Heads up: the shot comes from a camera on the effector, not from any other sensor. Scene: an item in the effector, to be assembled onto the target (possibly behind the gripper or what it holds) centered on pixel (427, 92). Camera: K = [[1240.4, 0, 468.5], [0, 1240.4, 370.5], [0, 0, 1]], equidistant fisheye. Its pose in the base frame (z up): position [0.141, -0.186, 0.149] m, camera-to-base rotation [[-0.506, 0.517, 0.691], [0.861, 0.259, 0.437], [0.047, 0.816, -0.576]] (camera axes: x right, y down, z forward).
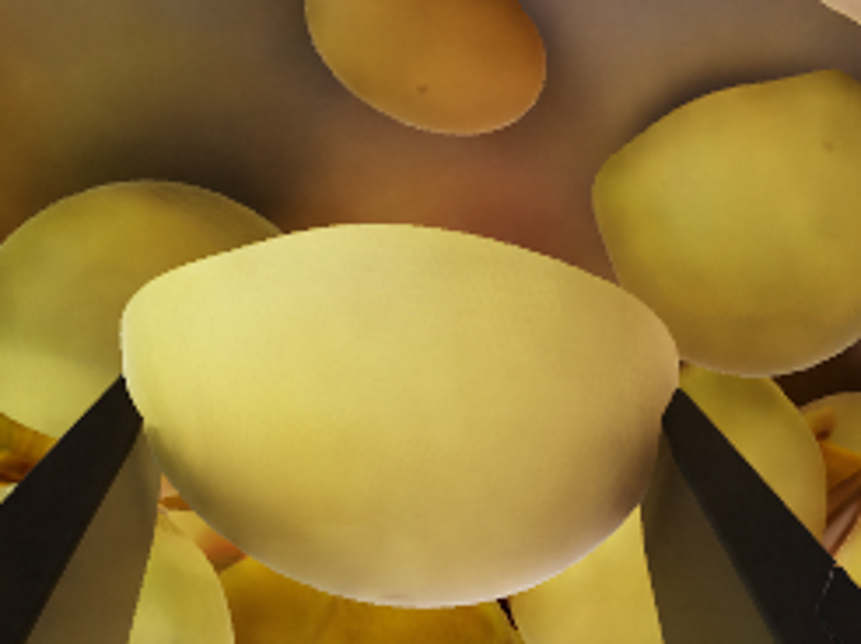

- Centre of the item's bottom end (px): (407, 362)
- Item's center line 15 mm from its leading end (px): (408, 480)
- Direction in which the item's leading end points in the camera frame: [-0.02, -0.91, 0.41]
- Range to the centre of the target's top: 18.3 cm
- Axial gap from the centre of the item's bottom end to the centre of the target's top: 48.8 mm
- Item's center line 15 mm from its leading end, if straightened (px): (410, 469)
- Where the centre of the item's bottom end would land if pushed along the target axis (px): (402, 91)

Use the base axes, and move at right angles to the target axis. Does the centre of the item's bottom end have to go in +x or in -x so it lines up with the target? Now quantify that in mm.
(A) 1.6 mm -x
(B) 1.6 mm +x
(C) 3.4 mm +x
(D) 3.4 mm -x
A

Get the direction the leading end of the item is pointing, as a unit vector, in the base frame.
[-0.17, -0.07, -0.98]

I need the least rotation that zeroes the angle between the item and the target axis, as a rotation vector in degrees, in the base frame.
[4, -10, 0]

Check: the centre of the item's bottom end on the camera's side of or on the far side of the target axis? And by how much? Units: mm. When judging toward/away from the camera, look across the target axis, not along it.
0.3 mm to the camera's side

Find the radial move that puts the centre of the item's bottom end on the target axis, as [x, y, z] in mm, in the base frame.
[-1.6, 3.4, 0.0]

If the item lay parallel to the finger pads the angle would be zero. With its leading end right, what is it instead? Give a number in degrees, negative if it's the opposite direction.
-1.5

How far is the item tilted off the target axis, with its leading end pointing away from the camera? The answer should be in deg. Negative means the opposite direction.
-10.7

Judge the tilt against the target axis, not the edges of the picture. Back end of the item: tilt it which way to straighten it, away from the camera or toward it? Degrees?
Toward the camera, 10.7°

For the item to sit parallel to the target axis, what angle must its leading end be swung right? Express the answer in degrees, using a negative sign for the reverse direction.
-1.2

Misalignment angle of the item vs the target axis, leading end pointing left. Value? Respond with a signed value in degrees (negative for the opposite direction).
-1.2

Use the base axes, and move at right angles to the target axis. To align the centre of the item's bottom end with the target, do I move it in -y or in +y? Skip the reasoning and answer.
+y
